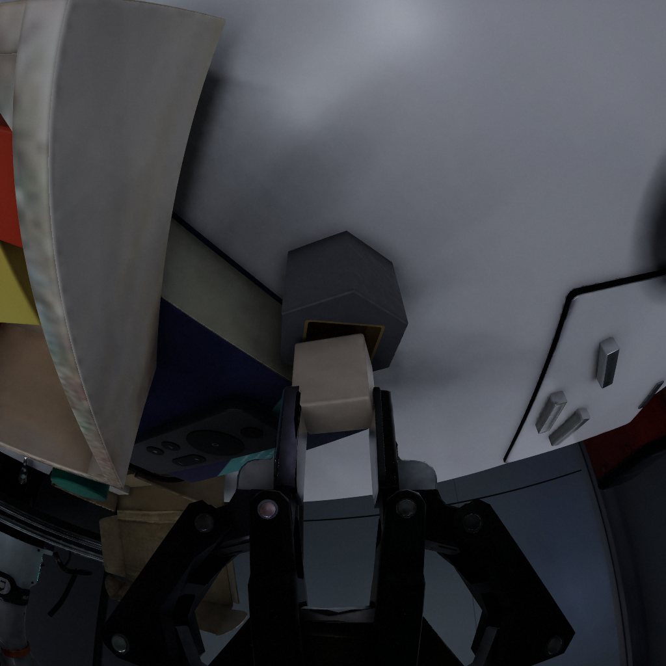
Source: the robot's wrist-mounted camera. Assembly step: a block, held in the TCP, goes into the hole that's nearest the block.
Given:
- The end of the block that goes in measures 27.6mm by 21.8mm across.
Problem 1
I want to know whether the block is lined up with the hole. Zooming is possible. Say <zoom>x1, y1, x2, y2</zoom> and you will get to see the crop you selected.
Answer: <zoom>270, 300, 430, 460</zoom>
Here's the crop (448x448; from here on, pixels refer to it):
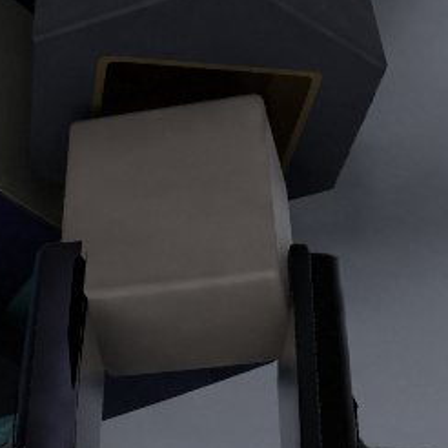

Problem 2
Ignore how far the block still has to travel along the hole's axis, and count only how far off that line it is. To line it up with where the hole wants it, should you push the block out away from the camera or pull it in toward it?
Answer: Pull in

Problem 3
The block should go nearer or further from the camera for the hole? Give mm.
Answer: Nearer, 1.6 mm.

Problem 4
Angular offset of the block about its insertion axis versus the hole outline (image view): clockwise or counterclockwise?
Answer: counterclockwise

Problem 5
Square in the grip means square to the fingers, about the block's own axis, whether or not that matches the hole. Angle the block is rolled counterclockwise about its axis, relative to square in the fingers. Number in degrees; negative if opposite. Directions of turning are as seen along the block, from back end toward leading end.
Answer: 13

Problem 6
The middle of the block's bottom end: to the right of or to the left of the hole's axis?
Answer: Left

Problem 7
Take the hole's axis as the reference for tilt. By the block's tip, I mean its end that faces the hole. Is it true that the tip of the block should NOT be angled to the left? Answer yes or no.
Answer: no

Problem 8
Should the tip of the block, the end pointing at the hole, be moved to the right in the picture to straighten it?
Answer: No

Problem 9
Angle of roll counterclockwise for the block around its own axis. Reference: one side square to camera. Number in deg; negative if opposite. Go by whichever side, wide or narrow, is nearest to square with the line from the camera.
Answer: 15
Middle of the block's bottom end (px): (182, 154)
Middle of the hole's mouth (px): (198, 123)
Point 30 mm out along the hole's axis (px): (209, 304)
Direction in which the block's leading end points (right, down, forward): [0.02, -0.73, 0.68]
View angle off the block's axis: 51°
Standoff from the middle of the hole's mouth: 4.3 mm
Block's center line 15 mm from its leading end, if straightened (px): (186, 242)
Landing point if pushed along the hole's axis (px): (181, 131)
